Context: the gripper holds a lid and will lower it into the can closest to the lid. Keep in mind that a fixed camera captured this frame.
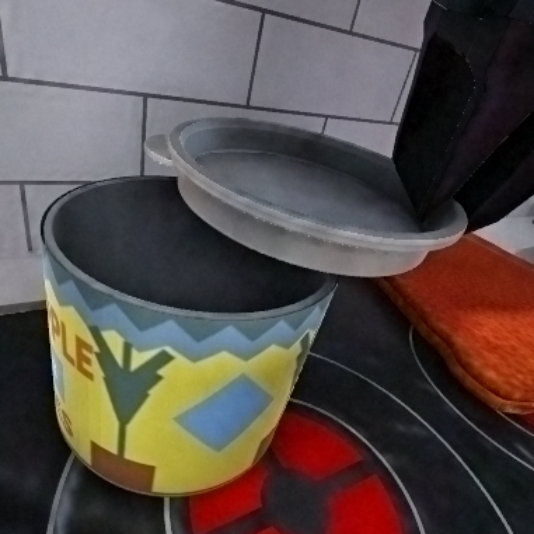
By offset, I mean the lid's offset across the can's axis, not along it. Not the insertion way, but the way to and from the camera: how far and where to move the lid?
13 mm closer to the camera
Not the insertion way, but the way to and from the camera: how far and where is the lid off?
13 mm too far from the camera
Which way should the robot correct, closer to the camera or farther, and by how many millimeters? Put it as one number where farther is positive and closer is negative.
-13 mm
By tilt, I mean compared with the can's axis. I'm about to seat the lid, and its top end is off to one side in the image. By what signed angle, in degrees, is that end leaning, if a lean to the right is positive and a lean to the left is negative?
2°
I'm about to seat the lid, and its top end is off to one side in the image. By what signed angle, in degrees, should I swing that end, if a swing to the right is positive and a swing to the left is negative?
-2°
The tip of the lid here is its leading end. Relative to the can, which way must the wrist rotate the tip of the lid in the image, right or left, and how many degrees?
Right, 2 degrees
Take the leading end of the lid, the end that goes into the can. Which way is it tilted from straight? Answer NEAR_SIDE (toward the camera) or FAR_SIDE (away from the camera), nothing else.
FAR_SIDE
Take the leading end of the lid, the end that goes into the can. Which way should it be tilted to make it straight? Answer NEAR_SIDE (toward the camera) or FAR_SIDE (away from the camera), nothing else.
NEAR_SIDE
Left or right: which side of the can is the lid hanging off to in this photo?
right
